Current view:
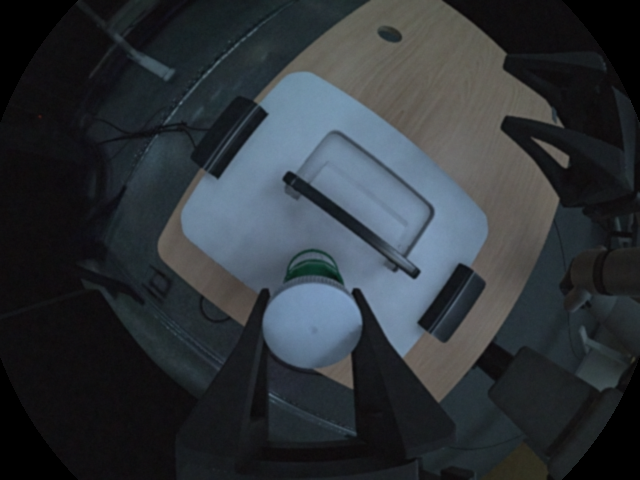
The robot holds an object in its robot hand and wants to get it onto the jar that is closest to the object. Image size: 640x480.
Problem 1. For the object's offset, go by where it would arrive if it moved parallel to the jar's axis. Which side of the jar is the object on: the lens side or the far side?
the far side
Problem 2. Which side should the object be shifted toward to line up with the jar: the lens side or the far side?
the lens side
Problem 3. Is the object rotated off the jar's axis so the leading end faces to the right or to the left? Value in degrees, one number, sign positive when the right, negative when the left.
-1
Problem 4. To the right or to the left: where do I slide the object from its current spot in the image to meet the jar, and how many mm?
To the right, 1.5 mm
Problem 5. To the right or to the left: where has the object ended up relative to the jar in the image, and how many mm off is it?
To the left, 1.5 mm
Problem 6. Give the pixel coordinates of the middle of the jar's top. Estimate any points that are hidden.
(313,294)
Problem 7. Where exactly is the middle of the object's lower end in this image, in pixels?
(311,320)
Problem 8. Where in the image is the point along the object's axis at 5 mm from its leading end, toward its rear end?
(312,325)
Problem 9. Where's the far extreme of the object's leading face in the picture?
(313,357)
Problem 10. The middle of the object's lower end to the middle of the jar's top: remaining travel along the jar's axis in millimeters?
28.2 mm
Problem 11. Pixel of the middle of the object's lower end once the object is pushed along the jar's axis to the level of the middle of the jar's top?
(311,299)
